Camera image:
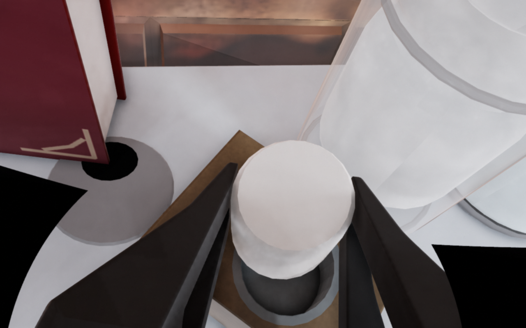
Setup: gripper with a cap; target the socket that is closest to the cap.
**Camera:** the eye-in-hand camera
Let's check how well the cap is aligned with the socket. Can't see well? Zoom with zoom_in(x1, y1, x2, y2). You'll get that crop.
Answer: zoom_in(180, 98, 410, 328)
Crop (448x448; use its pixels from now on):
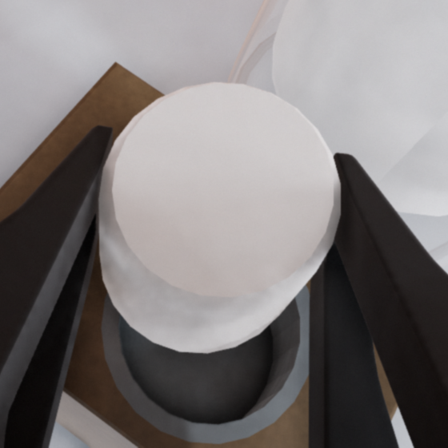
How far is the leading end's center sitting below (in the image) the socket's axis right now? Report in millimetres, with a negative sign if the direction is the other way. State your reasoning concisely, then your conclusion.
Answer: Leading end at x=201, y=246, socket at x=211, y=322
Gap along the axis ≈ 20.3 mm
Pushed straight in, it lands at x=177, y=282
Its miss has a component of 38.4 px toward the top of the picture
Scale that way ≈ 4.92 px/mm
Offset = 38.4 / 4.92 = 7.8 mm
Answer: -7.8
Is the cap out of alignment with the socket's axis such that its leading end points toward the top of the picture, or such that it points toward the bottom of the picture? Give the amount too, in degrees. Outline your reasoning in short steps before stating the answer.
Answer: Leading end at x=201, y=246
20 mm back along its center line: x=215, y=207
If it were straight, that would be at x=231, y=201
The difference has a component of 7.1 px toward the bottom of the picture
At about 5.88 px/mm, that's 7.1 / 5.88 = 1.2 mm
Its top leans asin(1.2 / 20) = 3° that way, so its leading end points toward the top of the picture
Answer: 3 deg up
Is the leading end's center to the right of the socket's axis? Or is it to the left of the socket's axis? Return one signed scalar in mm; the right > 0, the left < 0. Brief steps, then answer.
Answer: Leading end at x=201, y=246, socket at x=211, y=322
Gap along the axis ≈ 20.3 mm
Pushed straight in, it lands at x=177, y=282
Its miss has a component of 32.9 px to the left
Scale that way ≈ 4.91 px/mm
Offset = 32.9 / 4.91 = 6.7 mm
Answer: -6.7
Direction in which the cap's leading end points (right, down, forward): [-0.06, 0.44, 0.90]
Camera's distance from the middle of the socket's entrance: 15.9 cm
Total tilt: 8 deg
